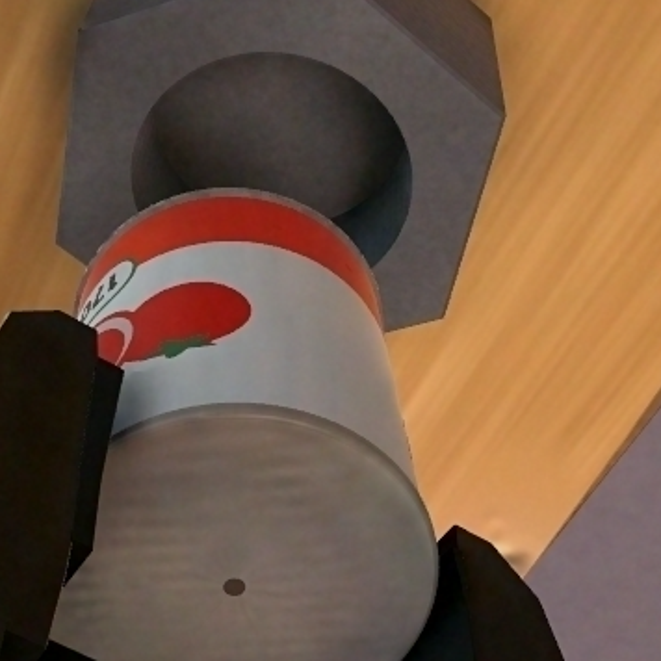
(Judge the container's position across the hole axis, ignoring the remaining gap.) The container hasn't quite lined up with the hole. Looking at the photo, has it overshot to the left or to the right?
It has overshot to the left.
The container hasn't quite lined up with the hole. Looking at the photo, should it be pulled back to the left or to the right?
It should be pulled back to the right.
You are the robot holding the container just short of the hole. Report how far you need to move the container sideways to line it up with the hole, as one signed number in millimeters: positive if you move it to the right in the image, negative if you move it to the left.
+3.0 mm
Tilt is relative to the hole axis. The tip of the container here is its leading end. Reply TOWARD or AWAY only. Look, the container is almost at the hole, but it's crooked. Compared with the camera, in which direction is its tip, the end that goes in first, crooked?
AWAY
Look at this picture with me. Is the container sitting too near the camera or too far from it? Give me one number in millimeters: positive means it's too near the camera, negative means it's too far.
-4.8 mm
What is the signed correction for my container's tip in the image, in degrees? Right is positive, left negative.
6°
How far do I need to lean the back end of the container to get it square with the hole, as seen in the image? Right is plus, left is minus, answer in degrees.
-6°
